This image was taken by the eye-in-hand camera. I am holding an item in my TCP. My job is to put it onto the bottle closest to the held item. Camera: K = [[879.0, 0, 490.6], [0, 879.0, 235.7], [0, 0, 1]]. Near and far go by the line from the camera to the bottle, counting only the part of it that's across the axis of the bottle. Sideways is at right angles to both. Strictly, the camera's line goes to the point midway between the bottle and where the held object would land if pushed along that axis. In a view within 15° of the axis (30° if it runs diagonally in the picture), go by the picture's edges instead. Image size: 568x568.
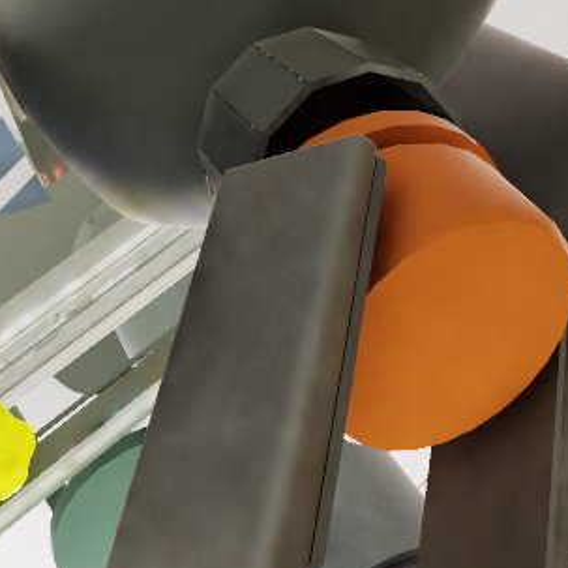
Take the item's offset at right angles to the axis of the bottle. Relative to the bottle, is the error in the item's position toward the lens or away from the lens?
Away from the lens
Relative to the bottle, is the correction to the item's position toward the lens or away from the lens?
Toward the lens
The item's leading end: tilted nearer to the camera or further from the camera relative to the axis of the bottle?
nearer
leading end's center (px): (371, 238)
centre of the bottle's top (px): (364, 183)
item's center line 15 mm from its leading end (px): (415, 290)
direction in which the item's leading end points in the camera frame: [-0.53, -0.52, 0.67]
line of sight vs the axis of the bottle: 34°
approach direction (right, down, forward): [-0.54, -0.40, 0.74]
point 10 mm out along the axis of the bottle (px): (392, 206)
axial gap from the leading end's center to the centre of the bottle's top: 5.2 mm
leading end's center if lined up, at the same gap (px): (378, 195)
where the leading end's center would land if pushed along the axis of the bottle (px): (358, 225)
